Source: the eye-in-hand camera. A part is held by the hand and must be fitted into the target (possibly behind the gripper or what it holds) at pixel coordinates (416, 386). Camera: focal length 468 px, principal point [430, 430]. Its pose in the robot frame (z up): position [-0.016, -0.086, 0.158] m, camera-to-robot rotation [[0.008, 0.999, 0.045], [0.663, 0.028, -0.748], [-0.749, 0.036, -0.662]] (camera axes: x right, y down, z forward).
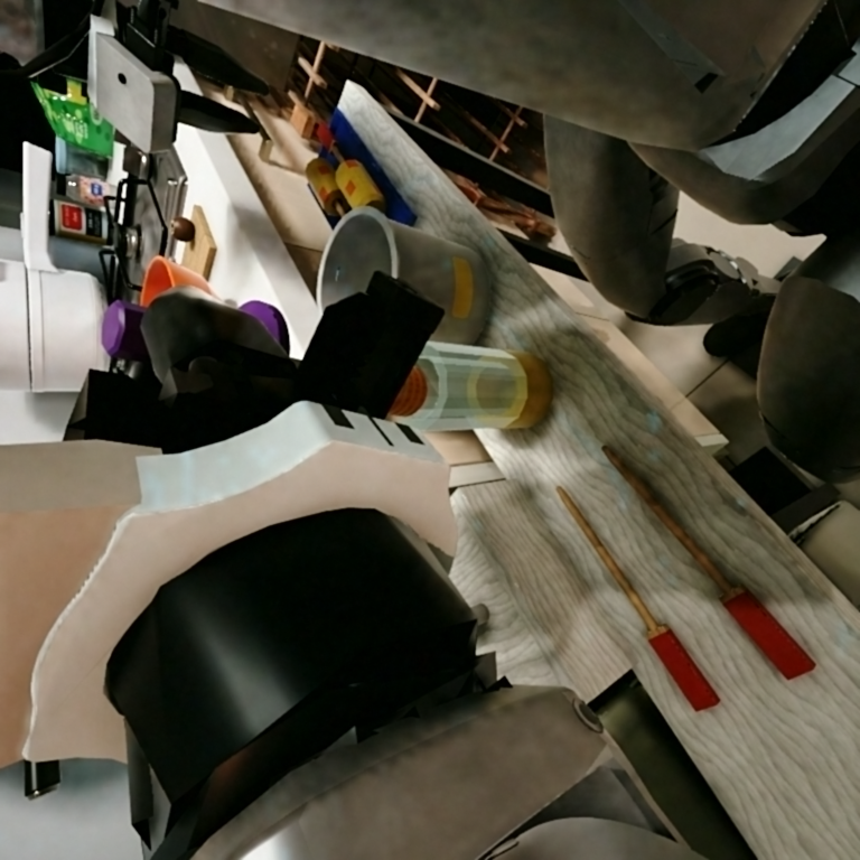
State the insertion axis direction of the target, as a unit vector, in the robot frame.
[0.00, 0.00, -1.00]

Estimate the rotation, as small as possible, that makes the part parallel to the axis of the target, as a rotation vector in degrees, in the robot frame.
[11, 7, 0]
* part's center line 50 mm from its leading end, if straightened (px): [320, 389]
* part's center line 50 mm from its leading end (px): [333, 375]

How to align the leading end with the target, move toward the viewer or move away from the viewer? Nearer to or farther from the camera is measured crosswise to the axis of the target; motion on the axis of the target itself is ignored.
away

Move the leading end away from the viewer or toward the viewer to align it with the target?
away
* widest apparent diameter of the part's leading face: 46 px
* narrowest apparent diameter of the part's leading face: 34 px
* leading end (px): [410, 392]

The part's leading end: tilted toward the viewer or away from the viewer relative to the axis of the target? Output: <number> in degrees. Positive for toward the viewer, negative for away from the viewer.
-10.2

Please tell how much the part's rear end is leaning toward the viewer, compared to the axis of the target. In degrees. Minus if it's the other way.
10.2
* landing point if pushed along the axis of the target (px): [420, 392]

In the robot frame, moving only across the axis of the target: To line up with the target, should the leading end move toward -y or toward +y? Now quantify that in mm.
-y, 3.5 mm
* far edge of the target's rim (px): [395, 386]

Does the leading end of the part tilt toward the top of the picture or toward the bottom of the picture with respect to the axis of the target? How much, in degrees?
down, 7.1°

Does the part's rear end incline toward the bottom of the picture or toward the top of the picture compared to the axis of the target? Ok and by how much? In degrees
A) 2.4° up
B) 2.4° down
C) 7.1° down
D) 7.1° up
D
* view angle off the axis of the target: 50.2°
